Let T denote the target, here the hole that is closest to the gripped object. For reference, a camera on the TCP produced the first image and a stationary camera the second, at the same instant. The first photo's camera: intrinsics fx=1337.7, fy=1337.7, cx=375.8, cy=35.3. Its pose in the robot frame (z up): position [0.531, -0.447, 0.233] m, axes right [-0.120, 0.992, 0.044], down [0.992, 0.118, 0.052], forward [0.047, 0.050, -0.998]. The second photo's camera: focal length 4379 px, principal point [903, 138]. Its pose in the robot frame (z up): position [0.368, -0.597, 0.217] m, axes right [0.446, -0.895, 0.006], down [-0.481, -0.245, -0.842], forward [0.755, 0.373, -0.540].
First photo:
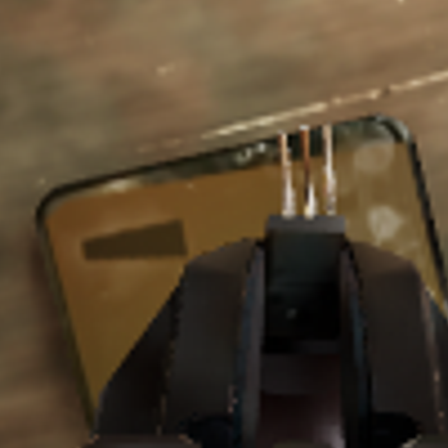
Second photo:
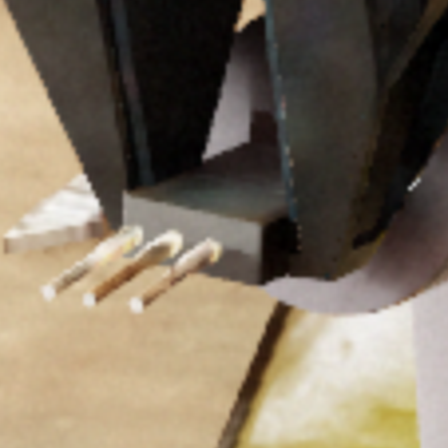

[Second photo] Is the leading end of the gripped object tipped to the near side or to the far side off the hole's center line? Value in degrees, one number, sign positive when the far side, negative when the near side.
-3
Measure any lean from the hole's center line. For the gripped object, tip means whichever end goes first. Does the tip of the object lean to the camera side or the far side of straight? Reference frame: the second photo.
It leans to the camera side, by 3°.
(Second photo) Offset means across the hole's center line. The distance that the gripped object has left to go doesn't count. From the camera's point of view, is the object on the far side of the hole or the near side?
The far side
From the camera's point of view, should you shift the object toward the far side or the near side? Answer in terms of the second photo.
The near side
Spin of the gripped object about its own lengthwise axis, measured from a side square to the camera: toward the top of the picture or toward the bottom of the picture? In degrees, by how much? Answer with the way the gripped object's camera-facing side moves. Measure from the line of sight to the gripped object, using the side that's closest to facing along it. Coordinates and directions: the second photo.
Down, 34 degrees
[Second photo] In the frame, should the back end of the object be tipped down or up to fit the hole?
up
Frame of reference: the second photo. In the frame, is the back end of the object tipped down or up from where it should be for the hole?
down
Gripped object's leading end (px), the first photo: [297, 329]
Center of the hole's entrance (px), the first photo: [297, 343]
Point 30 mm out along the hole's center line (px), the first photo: [299, 156]
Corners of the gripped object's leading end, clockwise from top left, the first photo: [256, 320], [338, 321], [338, 339], [255, 337]
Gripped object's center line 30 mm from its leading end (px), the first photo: [304, 137]
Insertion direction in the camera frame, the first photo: [-0.03, 0.91, 0.40]
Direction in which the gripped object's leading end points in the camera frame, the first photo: [-0.05, 0.93, 0.35]
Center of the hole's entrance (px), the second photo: [327, 160]
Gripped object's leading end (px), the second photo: [319, 185]
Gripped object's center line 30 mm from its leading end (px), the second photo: [99, 290]
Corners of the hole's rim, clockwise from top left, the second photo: [251, 109], [411, 143], [403, 212], [244, 177]
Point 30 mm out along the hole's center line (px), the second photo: [120, 241]
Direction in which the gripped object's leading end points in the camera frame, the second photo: [0.35, -0.22, 0.91]
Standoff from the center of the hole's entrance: 1.2 mm
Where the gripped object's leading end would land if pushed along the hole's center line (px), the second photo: [326, 182]
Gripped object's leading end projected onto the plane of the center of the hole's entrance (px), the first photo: [297, 336]
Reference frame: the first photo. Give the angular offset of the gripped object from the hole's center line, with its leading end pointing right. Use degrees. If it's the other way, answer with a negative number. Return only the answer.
-1
